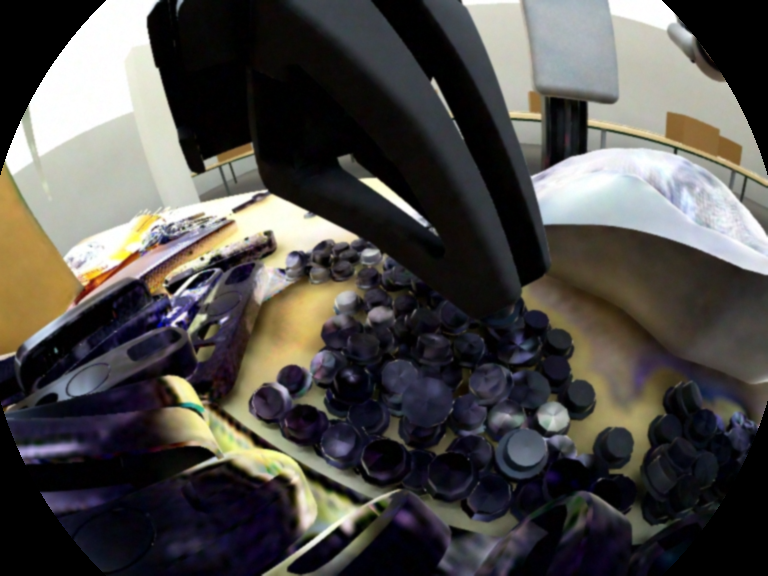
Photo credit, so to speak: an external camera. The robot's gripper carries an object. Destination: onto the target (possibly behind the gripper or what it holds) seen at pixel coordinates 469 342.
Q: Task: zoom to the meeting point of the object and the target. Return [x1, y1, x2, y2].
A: [360, 210, 550, 400]
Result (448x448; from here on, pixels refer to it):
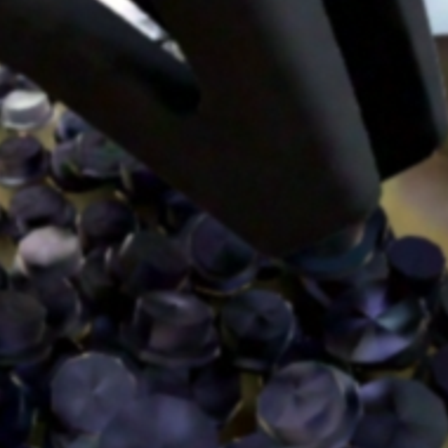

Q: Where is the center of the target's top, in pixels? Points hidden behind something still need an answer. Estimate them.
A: (258, 312)

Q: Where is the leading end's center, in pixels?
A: (312, 229)

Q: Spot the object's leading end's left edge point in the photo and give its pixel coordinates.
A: (249, 219)

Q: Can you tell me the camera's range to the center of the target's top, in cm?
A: 8.8 cm

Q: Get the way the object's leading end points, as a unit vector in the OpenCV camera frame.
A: [0.08, 0.74, 0.67]

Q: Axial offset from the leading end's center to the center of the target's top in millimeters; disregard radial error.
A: 21.9 mm

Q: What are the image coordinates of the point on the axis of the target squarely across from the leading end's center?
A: (266, 180)

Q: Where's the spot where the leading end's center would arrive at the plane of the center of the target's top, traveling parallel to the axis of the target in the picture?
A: (293, 362)

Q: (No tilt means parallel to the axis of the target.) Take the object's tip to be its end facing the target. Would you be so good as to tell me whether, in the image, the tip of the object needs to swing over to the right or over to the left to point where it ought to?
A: It needs to swing 6° over to the right.

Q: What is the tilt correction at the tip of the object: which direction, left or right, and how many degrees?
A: Right, 6°

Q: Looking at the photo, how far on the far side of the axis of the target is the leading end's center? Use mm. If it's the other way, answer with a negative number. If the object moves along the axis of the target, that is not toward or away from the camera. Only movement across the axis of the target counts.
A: -7.7

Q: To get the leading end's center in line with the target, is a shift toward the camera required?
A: No

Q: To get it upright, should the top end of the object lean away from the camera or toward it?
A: away

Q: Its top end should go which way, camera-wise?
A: Away from the camera.
